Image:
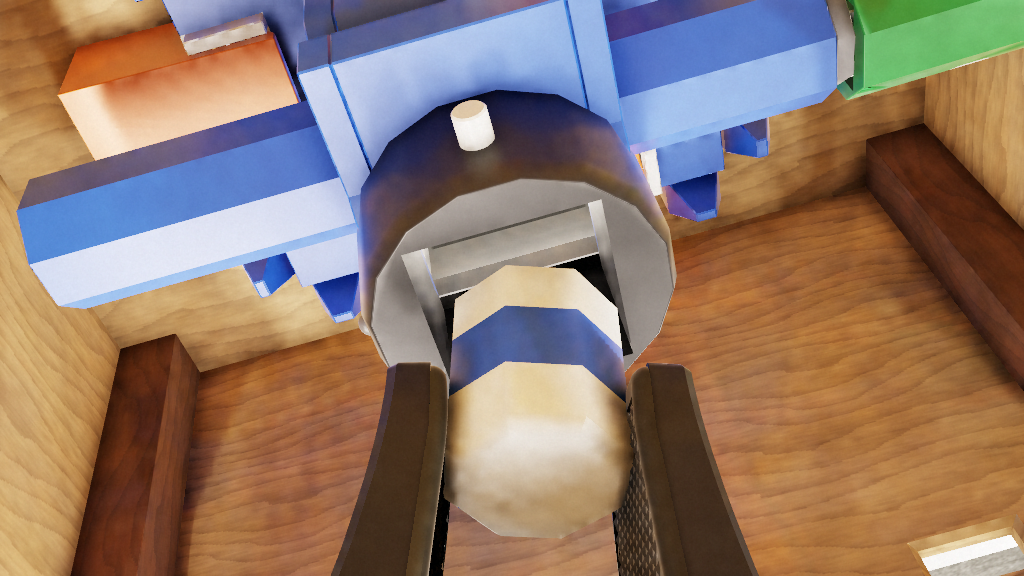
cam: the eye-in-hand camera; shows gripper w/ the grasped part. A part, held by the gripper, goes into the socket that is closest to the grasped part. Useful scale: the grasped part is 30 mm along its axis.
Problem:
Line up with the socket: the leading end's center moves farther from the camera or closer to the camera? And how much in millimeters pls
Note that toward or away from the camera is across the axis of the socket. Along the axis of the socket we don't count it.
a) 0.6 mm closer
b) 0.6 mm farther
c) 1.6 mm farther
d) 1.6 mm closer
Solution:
c

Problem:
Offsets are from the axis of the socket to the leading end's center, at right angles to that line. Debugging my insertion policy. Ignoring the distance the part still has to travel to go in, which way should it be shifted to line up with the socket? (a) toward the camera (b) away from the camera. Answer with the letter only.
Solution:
b

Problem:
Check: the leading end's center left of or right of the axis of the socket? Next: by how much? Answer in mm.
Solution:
right, 0.8 mm

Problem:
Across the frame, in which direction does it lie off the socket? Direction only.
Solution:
right

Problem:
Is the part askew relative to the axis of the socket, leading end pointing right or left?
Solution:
right
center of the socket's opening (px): (524, 307)
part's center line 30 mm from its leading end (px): (537, 490)
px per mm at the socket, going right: 6.9
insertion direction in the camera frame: [-0.15, -0.63, 0.76]
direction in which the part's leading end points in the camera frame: [0.00, -0.64, 0.76]
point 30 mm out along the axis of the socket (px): (564, 466)
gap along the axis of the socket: 4.6 mm
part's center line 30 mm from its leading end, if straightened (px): (576, 486)
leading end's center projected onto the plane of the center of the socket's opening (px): (527, 298)
